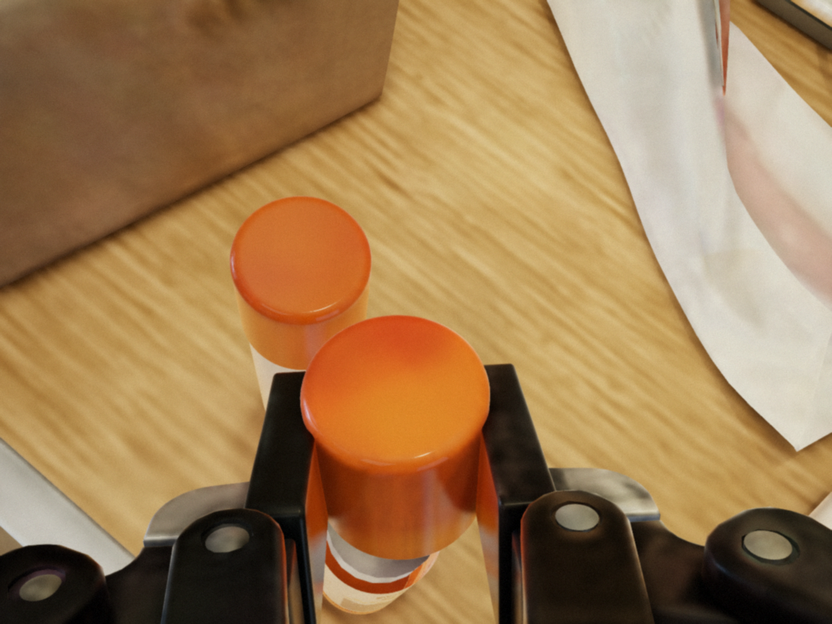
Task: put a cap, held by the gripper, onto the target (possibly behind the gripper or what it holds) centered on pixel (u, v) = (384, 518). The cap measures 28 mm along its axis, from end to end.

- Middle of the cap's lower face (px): [401, 482]
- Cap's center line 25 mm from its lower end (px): [396, 395]
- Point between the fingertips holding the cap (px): [397, 421]
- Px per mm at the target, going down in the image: 5.5
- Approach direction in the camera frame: [-0.10, 0.36, 0.93]
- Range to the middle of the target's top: 16.9 cm
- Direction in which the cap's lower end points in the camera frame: [0.01, 0.63, 0.78]
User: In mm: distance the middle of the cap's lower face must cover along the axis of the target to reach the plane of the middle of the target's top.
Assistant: Unclear when looking along the axis: probably 15 to 33 mm. A look from the side would settle it.
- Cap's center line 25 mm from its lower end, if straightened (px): [418, 447]
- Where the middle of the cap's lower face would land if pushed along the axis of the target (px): [390, 506]
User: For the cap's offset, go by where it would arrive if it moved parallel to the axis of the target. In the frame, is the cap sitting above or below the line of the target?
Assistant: Above
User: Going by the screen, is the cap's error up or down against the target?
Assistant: The error is up on the screen.
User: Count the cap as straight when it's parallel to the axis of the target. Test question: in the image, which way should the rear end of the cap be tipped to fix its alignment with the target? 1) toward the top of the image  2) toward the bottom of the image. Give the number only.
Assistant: 2
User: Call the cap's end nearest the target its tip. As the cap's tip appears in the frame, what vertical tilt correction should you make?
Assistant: Tip tilted up
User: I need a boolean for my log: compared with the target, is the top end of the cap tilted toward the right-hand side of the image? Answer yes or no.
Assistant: no
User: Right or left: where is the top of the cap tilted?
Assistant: left
